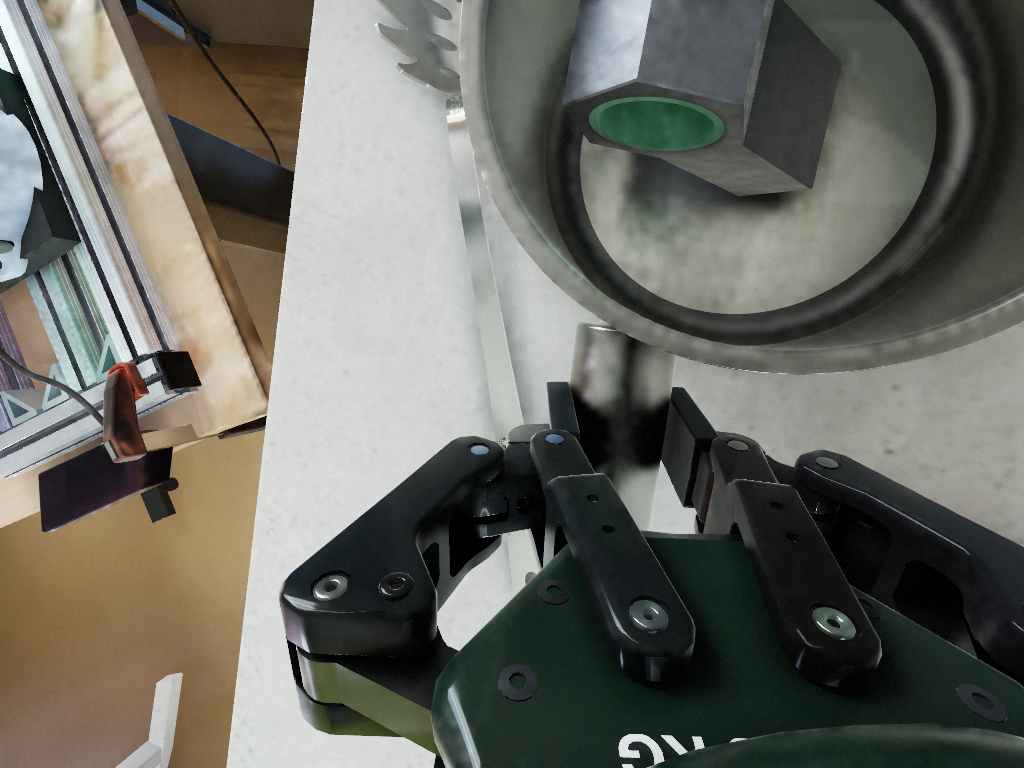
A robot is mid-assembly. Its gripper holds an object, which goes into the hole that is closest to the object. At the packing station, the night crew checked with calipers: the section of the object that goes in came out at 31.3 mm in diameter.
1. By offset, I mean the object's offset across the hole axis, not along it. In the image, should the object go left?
Yes
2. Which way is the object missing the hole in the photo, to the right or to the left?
It's missing it to the right.
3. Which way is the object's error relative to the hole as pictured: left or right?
Right
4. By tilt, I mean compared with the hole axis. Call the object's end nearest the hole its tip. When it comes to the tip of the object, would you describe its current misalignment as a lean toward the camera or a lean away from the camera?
Toward
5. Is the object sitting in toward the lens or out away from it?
in
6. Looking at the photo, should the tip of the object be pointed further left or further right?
It should be pointed further right.
